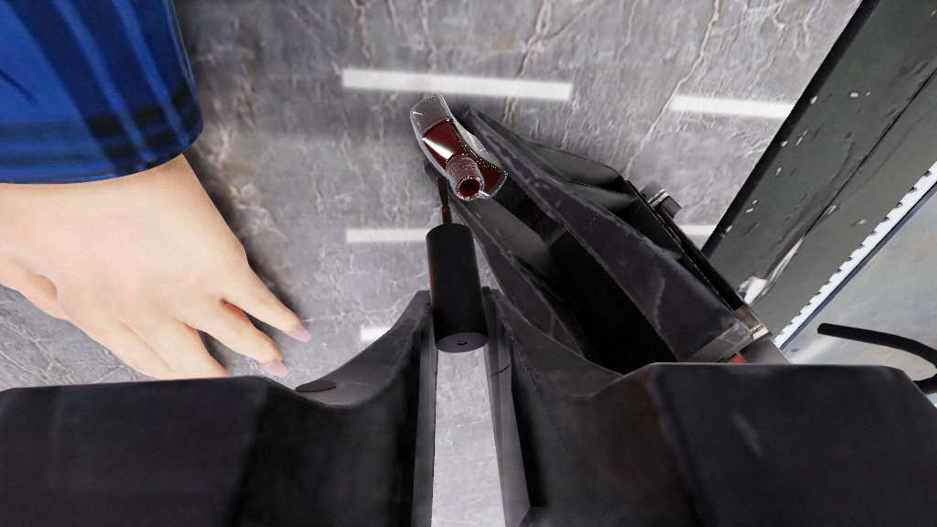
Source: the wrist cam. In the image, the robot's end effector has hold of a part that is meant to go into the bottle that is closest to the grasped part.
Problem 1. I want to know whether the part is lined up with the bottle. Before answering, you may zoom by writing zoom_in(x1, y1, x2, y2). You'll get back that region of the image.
zoom_in(370, 110, 520, 260)
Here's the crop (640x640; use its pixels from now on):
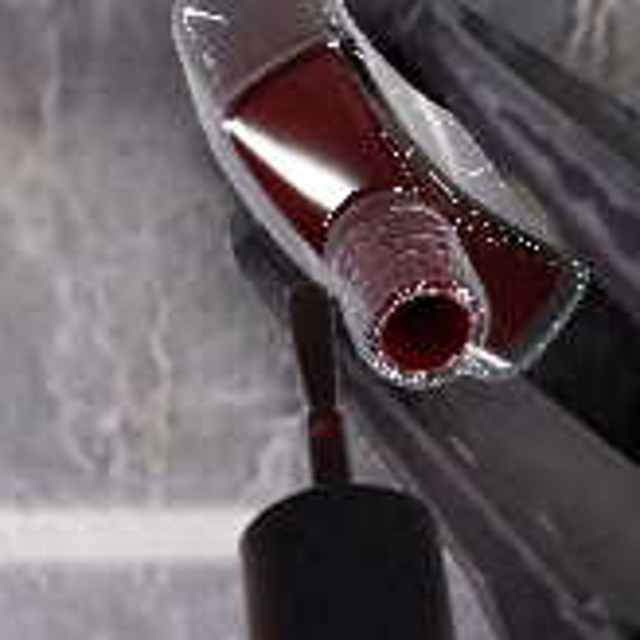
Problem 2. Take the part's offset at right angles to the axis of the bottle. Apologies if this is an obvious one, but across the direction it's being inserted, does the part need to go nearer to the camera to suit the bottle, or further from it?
further
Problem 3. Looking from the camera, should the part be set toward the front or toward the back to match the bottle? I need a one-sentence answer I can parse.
It should be set toward the back.
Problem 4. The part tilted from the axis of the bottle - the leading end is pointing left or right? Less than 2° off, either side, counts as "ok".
Right
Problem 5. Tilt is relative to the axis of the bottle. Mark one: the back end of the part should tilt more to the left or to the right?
right
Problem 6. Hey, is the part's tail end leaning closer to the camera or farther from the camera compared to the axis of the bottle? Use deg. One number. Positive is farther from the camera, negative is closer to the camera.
+14
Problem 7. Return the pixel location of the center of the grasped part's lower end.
[307, 291]
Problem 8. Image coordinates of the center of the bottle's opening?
[426, 333]
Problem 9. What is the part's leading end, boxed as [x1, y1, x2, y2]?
[283, 274, 330, 307]
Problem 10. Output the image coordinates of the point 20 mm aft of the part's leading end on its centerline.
[331, 489]
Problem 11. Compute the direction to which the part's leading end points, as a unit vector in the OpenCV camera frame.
[-0.12, -0.85, 0.52]
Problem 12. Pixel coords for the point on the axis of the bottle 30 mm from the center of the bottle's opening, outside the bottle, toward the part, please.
[509, 556]
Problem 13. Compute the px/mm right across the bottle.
11.9
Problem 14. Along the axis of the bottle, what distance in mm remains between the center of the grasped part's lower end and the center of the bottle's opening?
1.3 mm
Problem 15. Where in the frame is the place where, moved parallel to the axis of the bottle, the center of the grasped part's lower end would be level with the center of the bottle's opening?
[304, 283]
